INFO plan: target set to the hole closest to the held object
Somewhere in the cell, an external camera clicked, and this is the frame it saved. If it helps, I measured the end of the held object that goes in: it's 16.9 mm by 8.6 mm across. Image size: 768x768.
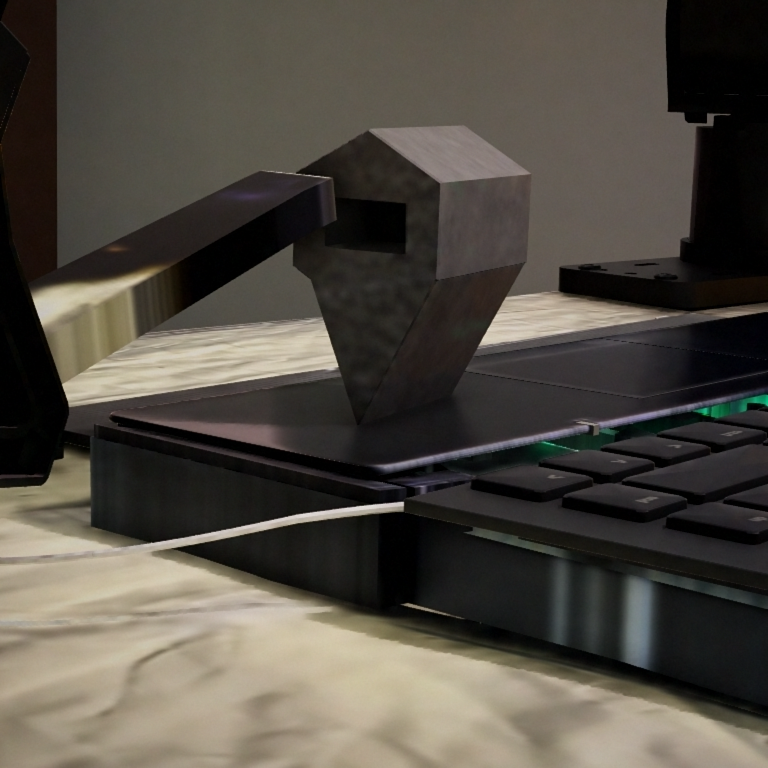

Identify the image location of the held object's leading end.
[299, 194]

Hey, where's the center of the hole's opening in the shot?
[364, 225]

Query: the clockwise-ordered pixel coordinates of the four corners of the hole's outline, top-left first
[324, 196], [407, 202], [405, 254], [323, 247]

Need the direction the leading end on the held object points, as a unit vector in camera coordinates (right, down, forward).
[0.42, -0.33, 0.85]

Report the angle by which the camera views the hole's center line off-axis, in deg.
28 degrees

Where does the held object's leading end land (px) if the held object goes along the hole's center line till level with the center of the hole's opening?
[317, 192]

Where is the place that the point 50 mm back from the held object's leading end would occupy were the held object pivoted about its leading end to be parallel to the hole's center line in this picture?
[156, 207]

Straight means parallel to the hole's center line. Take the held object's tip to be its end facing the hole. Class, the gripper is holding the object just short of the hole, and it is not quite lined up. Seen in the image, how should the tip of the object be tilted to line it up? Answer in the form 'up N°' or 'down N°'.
down 11°

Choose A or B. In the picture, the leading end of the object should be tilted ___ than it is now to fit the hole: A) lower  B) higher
A

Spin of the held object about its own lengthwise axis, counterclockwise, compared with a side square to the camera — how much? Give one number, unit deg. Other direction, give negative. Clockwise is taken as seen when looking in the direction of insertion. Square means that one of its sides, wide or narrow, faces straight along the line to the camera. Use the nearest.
-28

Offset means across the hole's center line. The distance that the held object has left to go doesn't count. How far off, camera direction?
10 mm too far from the camera.
